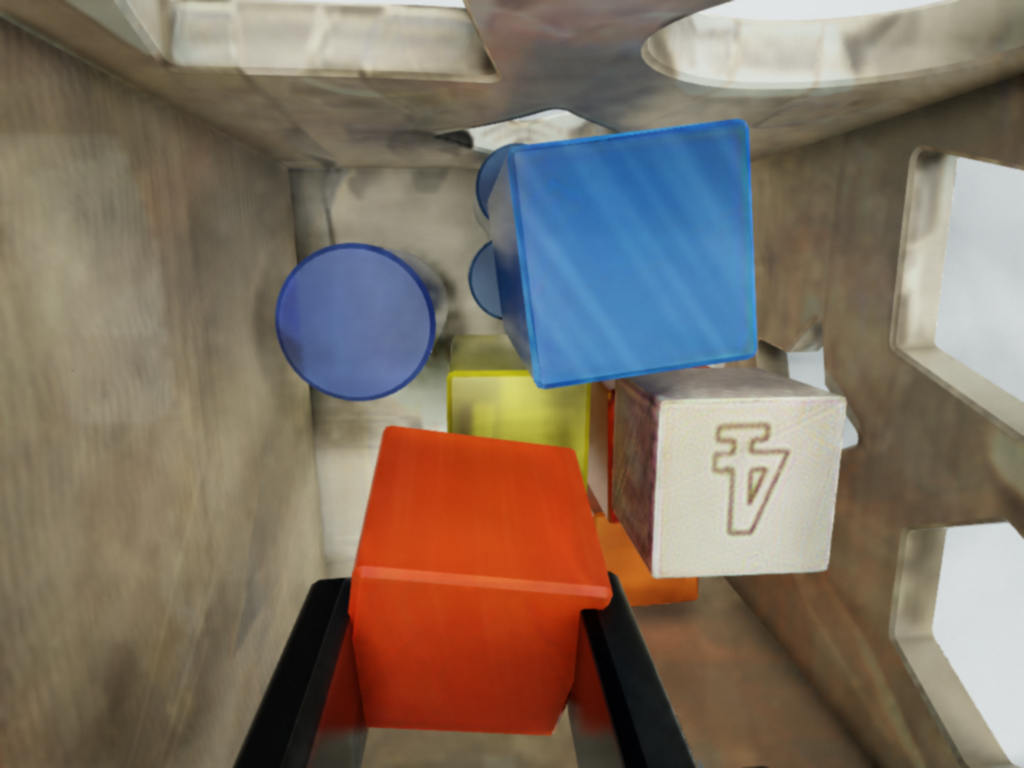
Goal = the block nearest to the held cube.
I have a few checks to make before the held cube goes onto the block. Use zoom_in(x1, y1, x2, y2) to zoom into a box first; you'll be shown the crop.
zoom_in(270, 240, 700, 670)
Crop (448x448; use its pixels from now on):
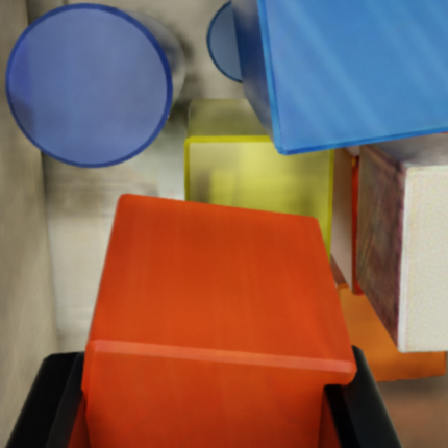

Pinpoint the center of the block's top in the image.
(259, 210)

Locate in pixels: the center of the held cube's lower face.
(205, 278)

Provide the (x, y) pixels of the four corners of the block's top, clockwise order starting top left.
(182, 136), (336, 135), (331, 278), (185, 282)

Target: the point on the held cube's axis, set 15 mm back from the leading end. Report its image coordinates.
(205, 357)

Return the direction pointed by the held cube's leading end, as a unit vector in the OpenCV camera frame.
[-0.07, -0.50, 0.86]

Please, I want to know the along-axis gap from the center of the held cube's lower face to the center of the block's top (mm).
22.6

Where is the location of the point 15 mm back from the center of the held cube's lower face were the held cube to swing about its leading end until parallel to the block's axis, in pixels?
(206, 326)

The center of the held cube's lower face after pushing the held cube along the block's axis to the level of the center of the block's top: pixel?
(204, 228)

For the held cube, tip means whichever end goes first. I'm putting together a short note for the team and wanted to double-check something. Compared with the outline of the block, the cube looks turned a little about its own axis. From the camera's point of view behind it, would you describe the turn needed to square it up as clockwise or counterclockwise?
Counterclockwise

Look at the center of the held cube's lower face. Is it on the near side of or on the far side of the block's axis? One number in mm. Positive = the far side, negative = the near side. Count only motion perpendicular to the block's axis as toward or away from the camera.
1.9

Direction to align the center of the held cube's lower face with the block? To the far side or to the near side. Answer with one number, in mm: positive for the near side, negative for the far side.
1.9

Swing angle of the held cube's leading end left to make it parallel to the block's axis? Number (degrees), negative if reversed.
2.9

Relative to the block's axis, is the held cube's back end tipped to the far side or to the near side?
far side

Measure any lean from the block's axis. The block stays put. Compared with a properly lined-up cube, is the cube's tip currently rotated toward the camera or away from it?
The tip is rotated 18.0° toward the camera.

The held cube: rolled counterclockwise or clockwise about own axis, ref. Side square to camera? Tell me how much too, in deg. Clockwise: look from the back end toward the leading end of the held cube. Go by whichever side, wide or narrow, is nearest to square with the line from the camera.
9.5° clockwise
